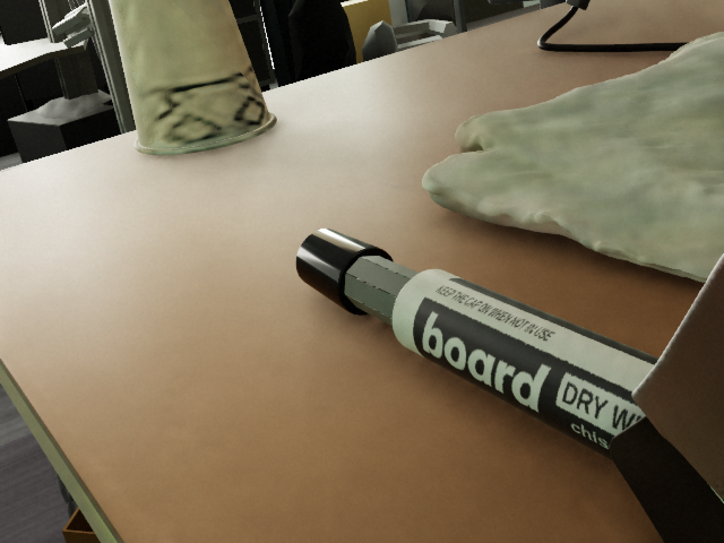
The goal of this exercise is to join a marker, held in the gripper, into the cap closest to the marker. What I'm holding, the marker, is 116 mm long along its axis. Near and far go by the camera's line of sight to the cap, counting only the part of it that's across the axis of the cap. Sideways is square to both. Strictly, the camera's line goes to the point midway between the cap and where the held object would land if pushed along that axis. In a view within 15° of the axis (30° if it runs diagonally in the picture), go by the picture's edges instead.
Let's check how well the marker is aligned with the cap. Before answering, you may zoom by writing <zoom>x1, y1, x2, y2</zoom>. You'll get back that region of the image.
<zoom>270, 170, 450, 350</zoom>
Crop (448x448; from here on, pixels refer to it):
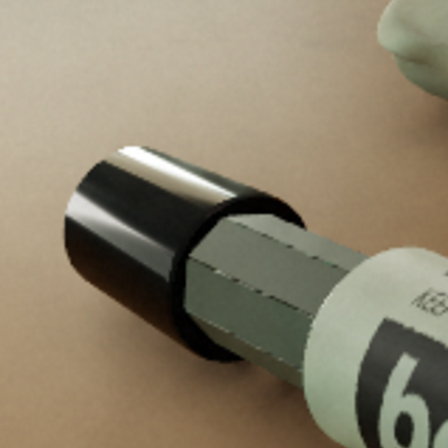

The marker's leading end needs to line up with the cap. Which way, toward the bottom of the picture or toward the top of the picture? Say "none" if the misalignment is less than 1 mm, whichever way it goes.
none

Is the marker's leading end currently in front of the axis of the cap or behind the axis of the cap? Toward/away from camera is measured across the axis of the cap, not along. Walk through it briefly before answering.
Leading end at (241,278), cap at (243,279)
Gap along the axis ≈ 3.3 mm
Pushed straight in, it lands at (224,269)
Its miss has a component of 21.8 px toward the viewer
Scale that way ≈ 8.12 px/mm
Offset = 21.8 / 8.12 = 2.7 mm
=> in front

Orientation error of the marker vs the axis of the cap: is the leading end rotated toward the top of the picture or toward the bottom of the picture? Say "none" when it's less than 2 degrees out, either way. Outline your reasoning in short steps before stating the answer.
Leading end at (241,278)
20 mm back along its center line: (356,332)
If it were straight, that would be at (357,338)
The difference has a component of 4.9 px toward the top of the picture
At about 11.09 px/mm, that's 4.9 / 11.09 = 0.4 mm
Its back end leans asin(0.4 / 20) = 1° that way, so its leading end points toward the bottom of the picture
=> none

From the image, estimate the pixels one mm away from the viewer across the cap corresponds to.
8.1

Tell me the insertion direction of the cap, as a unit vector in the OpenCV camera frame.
[-0.52, -0.26, 0.81]

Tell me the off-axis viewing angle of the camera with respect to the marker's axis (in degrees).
35 degrees

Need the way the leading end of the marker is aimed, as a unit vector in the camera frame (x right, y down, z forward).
[-0.51, -0.23, 0.83]
